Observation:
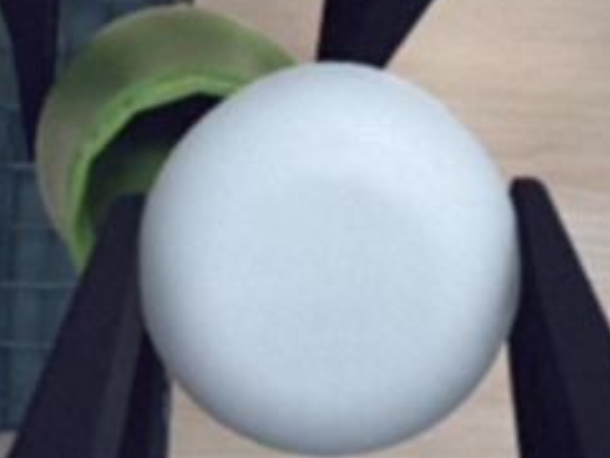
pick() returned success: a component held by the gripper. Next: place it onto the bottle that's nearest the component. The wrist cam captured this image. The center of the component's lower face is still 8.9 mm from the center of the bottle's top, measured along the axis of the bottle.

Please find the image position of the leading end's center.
x=330, y=227

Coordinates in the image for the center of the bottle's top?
x=205, y=219

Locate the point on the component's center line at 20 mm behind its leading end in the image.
x=330, y=266

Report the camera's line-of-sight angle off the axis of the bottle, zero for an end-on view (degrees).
10 degrees

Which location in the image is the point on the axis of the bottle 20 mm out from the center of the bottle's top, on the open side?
x=215, y=247

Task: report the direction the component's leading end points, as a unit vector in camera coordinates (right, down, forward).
[-0.01, -0.08, 1.00]

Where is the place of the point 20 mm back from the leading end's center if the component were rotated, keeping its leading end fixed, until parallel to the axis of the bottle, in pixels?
x=362, y=258

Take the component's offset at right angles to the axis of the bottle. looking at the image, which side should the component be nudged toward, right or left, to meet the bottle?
left

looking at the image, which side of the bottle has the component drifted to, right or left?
right

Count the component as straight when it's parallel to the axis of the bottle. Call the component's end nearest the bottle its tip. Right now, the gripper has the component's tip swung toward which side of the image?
Right

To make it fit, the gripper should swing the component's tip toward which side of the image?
Left

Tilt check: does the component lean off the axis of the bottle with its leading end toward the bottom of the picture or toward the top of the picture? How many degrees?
Up, 2 degrees

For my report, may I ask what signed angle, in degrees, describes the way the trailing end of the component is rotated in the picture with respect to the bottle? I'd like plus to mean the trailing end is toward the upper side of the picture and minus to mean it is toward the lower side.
-2°
